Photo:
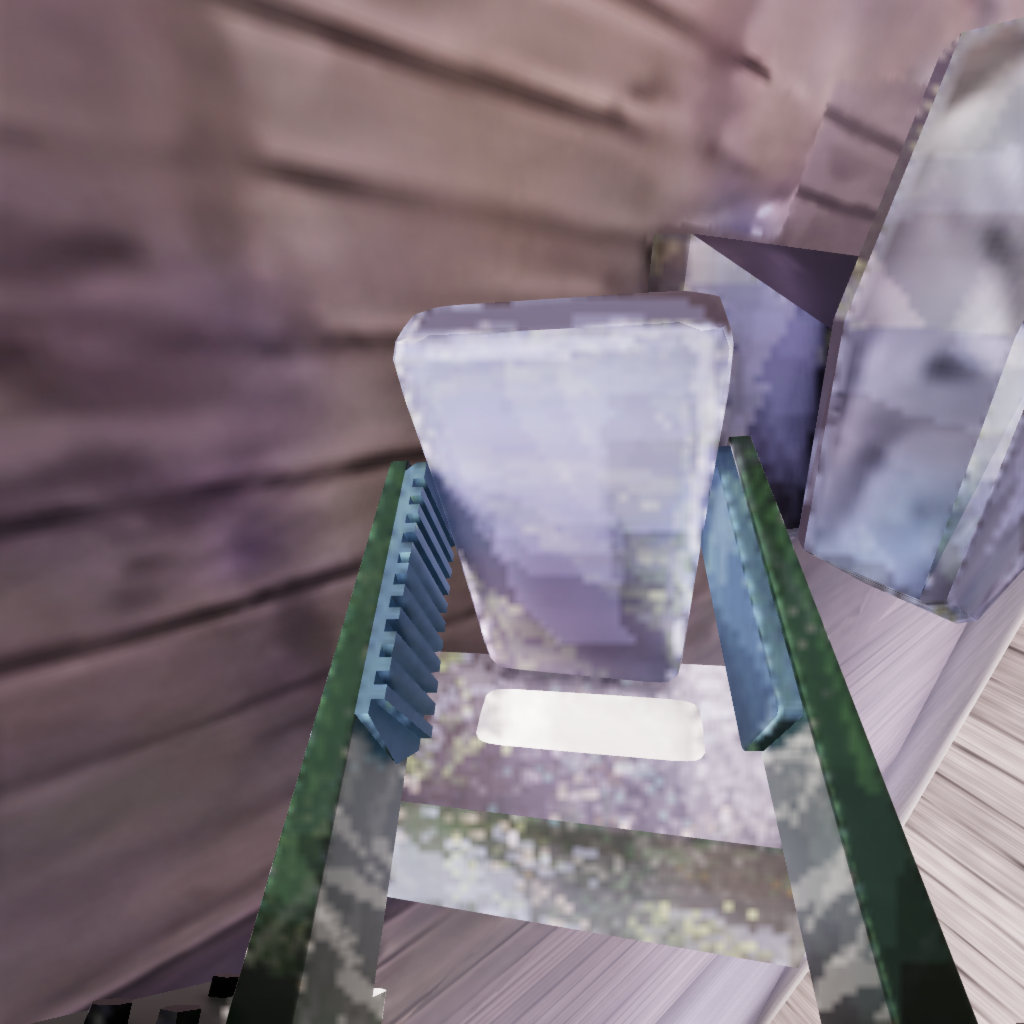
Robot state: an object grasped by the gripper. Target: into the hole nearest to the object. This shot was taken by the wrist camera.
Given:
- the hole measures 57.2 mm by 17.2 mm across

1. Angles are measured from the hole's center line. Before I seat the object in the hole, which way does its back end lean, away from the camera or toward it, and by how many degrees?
Toward the camera, by 11 degrees.

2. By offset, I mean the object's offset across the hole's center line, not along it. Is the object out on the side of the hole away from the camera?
Yes

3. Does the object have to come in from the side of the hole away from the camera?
Yes
